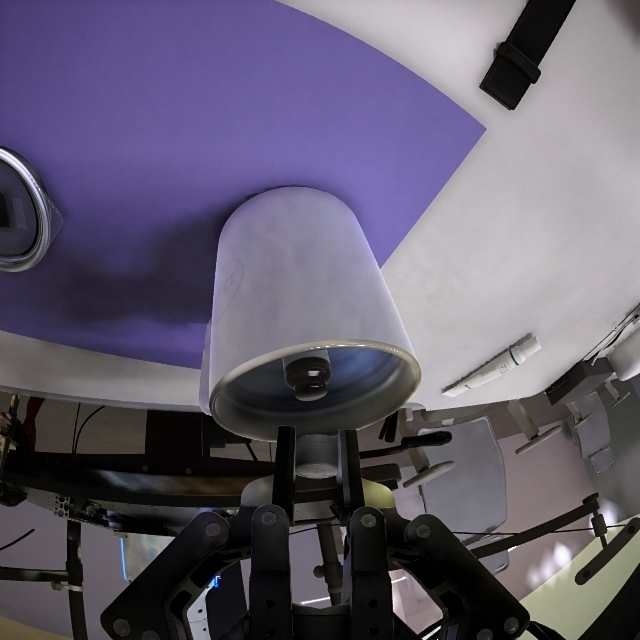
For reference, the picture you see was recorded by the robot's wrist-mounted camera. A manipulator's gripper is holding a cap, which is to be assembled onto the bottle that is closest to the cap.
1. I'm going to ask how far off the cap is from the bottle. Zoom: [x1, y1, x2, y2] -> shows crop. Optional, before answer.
[240, 350, 390, 500]
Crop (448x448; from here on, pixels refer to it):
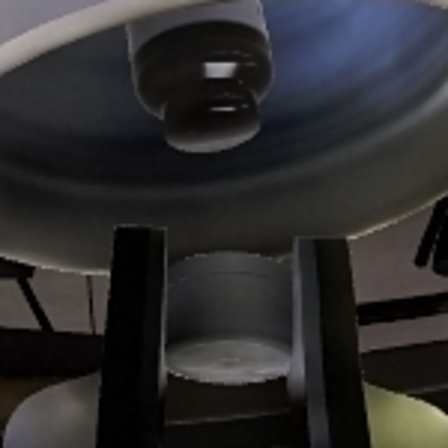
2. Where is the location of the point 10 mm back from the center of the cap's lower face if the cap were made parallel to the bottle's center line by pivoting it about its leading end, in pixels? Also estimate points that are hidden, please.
(240, 343)
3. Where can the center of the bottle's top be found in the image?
(213, 130)
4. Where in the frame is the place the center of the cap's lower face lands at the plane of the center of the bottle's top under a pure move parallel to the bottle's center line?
(204, 131)
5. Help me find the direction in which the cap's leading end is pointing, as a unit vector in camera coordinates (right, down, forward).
[0.00, -0.68, 0.73]
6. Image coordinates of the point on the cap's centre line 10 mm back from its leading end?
(229, 341)
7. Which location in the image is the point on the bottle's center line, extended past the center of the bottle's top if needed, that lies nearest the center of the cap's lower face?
(239, 281)
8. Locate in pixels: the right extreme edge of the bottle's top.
(261, 122)
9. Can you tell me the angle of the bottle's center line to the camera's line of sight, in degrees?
63.9°
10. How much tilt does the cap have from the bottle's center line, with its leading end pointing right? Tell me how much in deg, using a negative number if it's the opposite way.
9.1
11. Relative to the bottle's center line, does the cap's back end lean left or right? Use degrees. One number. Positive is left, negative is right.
9.1
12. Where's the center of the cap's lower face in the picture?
(230, 281)
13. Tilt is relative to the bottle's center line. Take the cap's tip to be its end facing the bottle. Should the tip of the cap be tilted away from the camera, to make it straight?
No
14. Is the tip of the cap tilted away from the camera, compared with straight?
Yes
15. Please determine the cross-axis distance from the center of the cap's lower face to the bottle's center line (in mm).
1.6 mm
